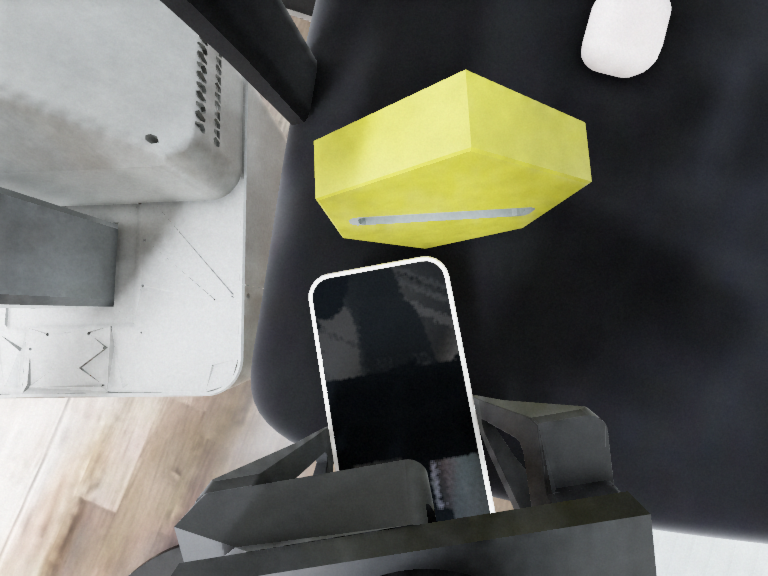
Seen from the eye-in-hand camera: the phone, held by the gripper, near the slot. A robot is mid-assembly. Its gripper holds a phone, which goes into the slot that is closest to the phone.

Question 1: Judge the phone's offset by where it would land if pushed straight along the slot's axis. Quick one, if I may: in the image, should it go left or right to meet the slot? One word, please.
right
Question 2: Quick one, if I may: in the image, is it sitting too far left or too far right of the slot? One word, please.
left
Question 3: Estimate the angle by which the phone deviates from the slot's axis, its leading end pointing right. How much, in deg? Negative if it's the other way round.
-7.2
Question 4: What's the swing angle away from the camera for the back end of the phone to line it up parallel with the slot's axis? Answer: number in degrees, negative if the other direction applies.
-0.7
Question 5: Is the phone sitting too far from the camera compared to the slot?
Yes
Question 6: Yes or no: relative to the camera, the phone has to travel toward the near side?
Yes
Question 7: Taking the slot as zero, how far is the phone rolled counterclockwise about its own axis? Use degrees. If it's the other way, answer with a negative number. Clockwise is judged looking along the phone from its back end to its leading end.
0.9
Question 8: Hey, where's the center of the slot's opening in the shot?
(440, 216)
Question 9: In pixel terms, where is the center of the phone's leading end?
(374, 265)
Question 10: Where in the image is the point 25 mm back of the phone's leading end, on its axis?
(382, 309)
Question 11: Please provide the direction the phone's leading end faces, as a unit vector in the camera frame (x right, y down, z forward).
[-0.17, -0.98, 0.08]
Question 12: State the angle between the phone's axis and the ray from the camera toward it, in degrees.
80.8
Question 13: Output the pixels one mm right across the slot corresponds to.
2.1
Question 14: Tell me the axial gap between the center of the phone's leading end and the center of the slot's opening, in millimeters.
18.3
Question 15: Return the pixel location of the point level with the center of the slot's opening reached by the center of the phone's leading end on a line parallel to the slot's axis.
(373, 234)
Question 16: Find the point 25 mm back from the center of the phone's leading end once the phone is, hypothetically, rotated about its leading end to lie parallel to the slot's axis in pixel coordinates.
(376, 310)
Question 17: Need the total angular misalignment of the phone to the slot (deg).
7.2
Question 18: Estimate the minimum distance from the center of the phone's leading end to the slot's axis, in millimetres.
42.3
